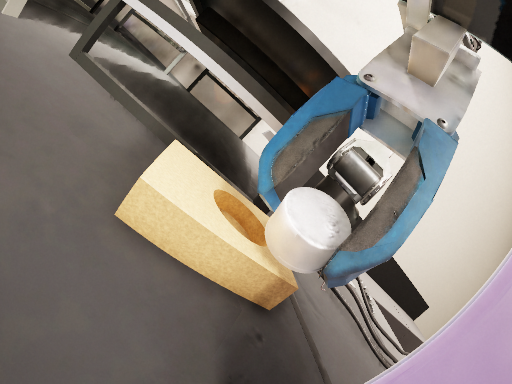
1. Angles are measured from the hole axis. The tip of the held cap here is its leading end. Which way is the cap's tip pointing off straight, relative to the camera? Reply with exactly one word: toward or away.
away
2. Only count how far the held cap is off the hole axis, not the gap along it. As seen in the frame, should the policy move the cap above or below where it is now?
Above
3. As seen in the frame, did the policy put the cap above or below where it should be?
Below
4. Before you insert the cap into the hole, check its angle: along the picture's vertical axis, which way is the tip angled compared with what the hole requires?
Down
